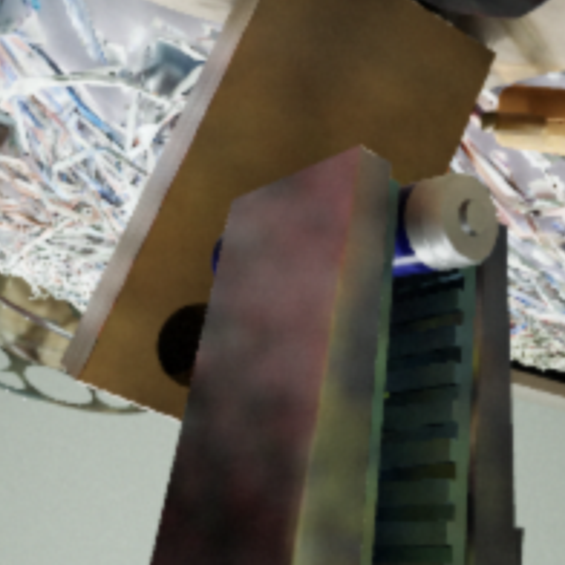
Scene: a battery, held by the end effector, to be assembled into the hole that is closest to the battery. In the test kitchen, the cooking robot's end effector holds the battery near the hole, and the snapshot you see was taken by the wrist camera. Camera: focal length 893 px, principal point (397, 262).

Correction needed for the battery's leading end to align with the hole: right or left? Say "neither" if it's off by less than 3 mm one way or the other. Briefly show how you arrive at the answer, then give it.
Leading end at (240, 263), hole at (200, 346)
Gap along the axis ≈ 6.3 mm
Pushed straight in, it lands at (230, 265)
Its miss has a component of 28.8 px right
Scale that way ≈ 6.74 px/mm
Offset = 28.8 / 6.74 = 4.3 mm
Final answer: Left

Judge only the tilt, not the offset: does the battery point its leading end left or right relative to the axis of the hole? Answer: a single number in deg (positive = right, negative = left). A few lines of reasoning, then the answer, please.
Leading end at (240, 263)
30 mm back along its center line: (385, 234)
If it were straight, that would be at (304, 253)
The difference has a component of 87.0 px right
At about 8.13 px/mm, that's 87.0 / 8.13 = 10.7 mm
Its back end leans asin(10.7 / 30) = 21° that way, so its leading end points left
Final answer: -21

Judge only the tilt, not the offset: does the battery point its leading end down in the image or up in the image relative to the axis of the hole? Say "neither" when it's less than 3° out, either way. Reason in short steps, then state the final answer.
Leading end at (240, 263)
30 mm back along its center line: (385, 234)
If it were straight, that would be at (304, 253)
The difference has a component of 22.1 px up in the image
At about 8.63 px/mm, that's 22.1 / 8.63 = 2.6 mm
Its back end leans asin(2.6 / 30) = 5° that way, so its leading end points down in the image
Final answer: Down

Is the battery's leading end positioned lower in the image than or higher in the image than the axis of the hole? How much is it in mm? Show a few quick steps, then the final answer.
Leading end at (240, 263), hole at (200, 346)
Gap along the axis ≈ 6.3 mm
Pushed straight in, it lands at (230, 265)
Its miss has a component of 80.8 px up in the image
Scale that way ≈ 6.76 px/mm
Offset = 80.8 / 6.76 = 12.0 mm
Final answer: 12.0 mm higher

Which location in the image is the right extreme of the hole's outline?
(242, 345)

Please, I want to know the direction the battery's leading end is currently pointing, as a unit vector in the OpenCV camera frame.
[-0.70, 0.12, 0.71]

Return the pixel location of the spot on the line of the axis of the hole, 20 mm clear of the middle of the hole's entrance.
(232, 353)

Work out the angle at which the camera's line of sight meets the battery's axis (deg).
35

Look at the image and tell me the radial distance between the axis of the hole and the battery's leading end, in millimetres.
12.7
